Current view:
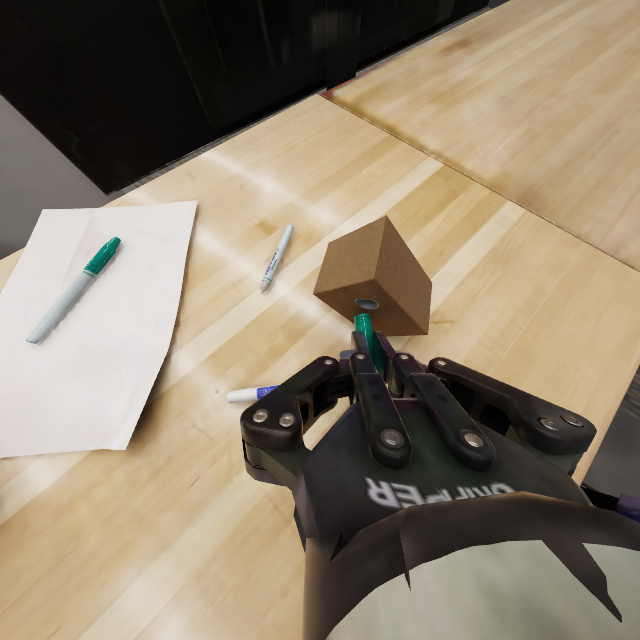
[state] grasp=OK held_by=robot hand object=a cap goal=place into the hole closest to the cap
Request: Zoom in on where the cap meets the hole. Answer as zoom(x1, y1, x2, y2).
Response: zoom(310, 260, 410, 360)
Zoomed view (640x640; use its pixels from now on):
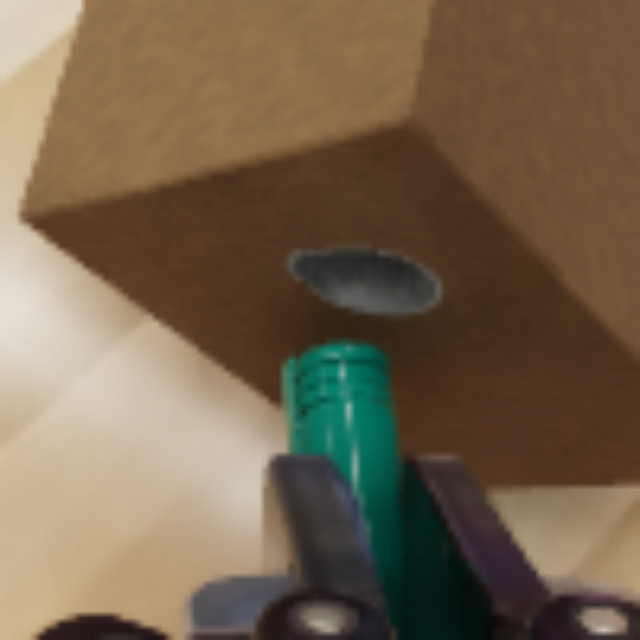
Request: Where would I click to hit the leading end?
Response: [334, 361]
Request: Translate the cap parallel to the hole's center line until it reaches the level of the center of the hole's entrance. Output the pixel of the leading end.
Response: [341, 329]
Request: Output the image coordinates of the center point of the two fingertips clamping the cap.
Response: [356, 526]
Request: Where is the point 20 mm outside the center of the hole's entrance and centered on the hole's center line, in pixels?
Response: [332, 433]
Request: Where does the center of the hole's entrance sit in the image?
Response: [363, 280]
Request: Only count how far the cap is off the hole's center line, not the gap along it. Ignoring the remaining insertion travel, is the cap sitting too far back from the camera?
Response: Yes.
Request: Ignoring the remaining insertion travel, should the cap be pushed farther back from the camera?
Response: No.
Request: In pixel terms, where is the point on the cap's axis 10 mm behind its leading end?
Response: [342, 434]
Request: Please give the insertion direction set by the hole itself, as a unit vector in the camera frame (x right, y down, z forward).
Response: [0.25, -0.90, 0.36]
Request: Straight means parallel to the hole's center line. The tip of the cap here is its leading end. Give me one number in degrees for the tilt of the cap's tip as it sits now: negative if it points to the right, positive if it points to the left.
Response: +16°
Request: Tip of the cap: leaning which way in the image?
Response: Left
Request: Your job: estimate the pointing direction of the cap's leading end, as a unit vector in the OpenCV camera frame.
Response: [-0.02, -0.91, 0.42]
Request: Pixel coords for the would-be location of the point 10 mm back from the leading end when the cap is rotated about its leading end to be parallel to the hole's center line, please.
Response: [319, 433]
